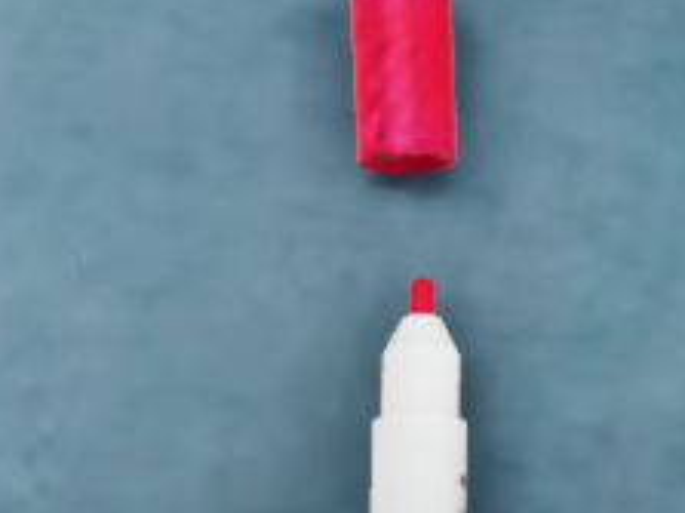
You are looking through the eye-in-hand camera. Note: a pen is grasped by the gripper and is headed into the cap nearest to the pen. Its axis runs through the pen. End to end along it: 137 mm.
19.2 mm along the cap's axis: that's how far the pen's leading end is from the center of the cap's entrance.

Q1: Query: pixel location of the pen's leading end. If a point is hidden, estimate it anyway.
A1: (422, 278)
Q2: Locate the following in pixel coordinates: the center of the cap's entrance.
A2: (408, 164)
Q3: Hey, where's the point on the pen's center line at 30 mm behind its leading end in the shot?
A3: (419, 459)
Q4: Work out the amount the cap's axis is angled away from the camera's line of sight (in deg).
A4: 79 degrees
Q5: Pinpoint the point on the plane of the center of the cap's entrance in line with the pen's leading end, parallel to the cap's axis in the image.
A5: (417, 163)
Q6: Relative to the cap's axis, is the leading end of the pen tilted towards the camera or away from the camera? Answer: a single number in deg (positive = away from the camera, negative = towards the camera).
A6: 16
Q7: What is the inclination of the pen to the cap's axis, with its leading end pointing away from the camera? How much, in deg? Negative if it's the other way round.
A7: 16
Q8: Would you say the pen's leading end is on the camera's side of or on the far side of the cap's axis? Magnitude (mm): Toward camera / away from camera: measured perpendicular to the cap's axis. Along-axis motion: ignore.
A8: Unclear from this view: somewhere between 4.0 mm to the camera's side and 7.0 mm to the far side. I'd look again from closer, or from another side.
